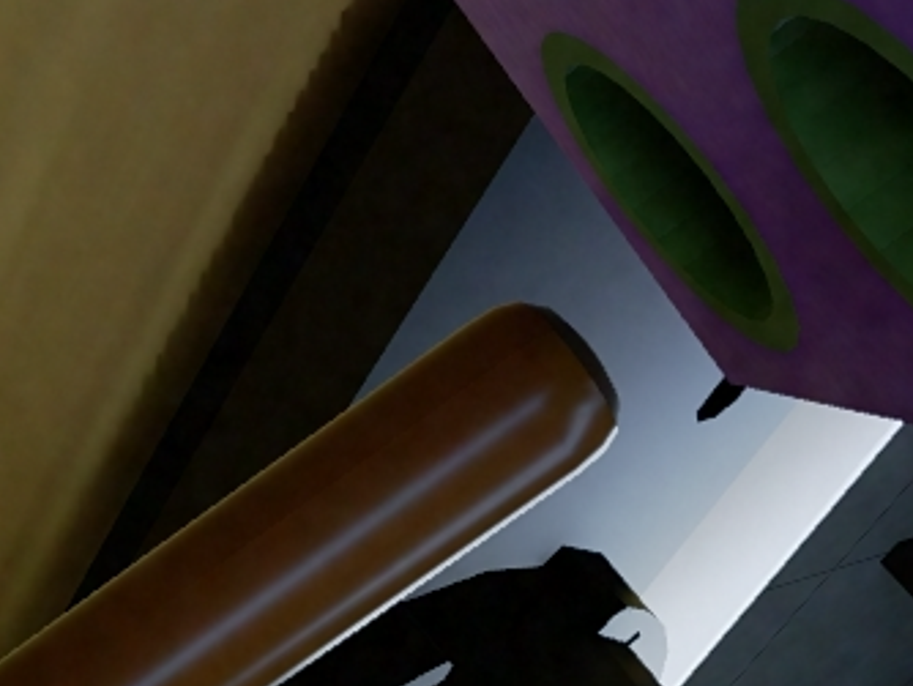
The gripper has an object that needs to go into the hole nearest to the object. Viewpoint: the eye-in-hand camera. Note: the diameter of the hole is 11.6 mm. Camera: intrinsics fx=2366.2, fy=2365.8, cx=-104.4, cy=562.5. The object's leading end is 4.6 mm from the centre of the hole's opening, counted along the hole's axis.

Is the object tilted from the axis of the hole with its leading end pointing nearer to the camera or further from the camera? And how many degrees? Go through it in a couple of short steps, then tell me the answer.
If it were straight, the object would be seen about 80° from end-on
It's seen about 80° from end-on
Its rear end leans 80 - 80 = 0°
Answer: 0°
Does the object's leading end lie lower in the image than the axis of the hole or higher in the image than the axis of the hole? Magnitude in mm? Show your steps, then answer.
Leading end at (587,351), hole at (666,193)
Gap along the axis ≈ 4.6 mm
Pushed straight in, it lands at (686,278)
Its miss has a component of 80.7 px toward the bottom of the picture
Scale that way ≈ 26.7 px/mm
Offset = 80.7 / 26.7 = 3.0 mm
Answer: lower, 3.0 mm
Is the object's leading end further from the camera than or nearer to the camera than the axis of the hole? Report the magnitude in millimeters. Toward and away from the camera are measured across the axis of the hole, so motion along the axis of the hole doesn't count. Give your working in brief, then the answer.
Leading end at (587,351), hole at (666,193)
Gap along the axis ≈ 4.6 mm
Pushed straight in, it lands at (686,278)
Its miss has a component of 36.7 px further from the camera
Scale that way ≈ 6.38 px/mm
Offset = 36.7 / 6.38 = 5.8 mm
Answer: further, 5.8 mm
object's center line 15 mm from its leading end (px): (272,576)
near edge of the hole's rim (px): (698,165)
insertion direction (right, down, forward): [0.79, -0.60, -0.10]
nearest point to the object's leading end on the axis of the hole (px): (561,271)
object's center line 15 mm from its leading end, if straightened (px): (275,582)
